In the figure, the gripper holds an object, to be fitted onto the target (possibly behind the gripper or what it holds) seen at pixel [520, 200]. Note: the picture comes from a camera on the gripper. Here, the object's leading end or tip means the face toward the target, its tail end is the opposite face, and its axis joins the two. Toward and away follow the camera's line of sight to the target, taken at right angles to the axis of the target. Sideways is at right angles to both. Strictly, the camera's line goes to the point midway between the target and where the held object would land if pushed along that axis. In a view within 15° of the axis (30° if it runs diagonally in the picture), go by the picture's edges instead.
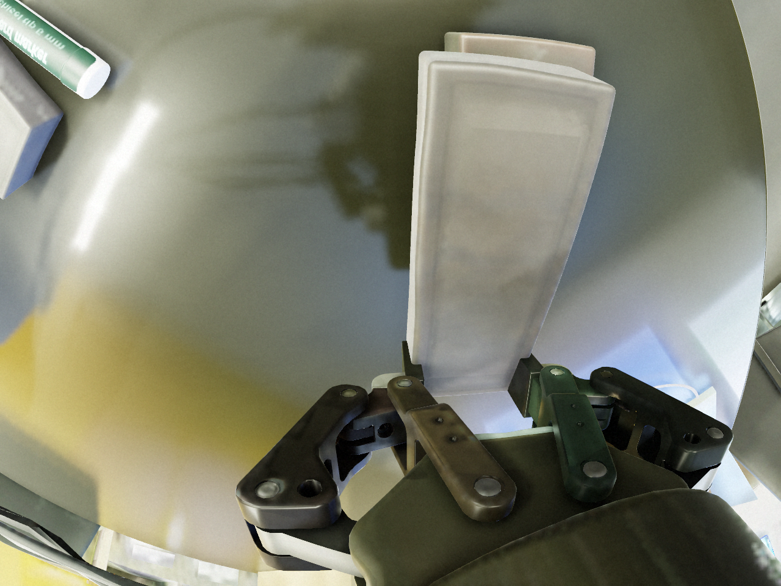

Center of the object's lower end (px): [476, 238]
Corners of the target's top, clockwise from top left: [459, 32], [597, 47], [548, 311], [449, 322]
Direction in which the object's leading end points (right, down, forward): [-0.04, -0.68, 0.73]
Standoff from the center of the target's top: 11.4 mm
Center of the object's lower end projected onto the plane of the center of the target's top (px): [468, 223]
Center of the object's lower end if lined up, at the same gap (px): [531, 213]
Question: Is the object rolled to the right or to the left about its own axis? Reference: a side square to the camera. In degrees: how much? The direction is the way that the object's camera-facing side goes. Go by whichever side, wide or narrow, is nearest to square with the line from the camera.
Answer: Right, 25°
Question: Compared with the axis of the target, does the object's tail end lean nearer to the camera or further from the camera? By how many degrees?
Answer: Further, 1°
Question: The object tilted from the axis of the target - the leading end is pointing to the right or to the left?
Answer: Right
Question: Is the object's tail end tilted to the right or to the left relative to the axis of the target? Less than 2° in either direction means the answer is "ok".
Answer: Left
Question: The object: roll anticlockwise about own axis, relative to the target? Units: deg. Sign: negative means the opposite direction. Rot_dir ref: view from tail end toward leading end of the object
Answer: -3
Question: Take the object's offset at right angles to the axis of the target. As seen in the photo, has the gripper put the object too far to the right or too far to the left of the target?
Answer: It has put it too far to the left.
